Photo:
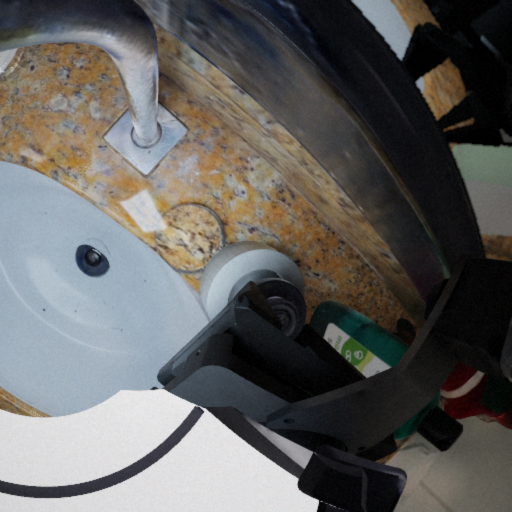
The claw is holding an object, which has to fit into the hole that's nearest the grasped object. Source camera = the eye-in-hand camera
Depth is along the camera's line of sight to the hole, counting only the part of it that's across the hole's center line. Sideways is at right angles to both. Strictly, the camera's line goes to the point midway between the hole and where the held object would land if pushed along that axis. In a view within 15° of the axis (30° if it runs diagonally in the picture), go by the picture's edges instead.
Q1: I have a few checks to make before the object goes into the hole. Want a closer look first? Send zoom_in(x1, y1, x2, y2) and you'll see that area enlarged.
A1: zoom_in(200, 240, 330, 370)
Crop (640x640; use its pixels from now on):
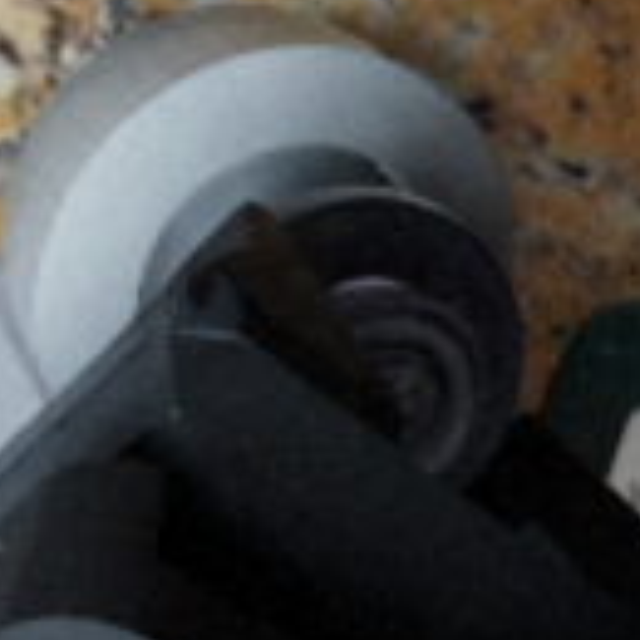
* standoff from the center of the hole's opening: 23.0 mm
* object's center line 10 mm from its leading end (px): (373, 379)
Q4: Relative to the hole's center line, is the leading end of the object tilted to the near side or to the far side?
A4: far side
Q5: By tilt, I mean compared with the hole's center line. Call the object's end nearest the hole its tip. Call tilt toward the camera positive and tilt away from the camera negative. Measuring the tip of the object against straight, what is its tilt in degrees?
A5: -13°
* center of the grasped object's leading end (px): (350, 361)
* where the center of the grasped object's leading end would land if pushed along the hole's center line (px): (291, 297)
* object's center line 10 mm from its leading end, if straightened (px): (380, 393)
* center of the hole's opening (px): (292, 299)
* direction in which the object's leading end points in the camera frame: [-0.26, -0.03, 0.97]
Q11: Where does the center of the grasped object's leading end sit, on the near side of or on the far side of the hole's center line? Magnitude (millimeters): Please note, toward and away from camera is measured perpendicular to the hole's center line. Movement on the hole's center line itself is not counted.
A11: near side, 0.3 mm
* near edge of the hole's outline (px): (193, 191)
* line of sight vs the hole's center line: 32°
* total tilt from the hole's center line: 14°
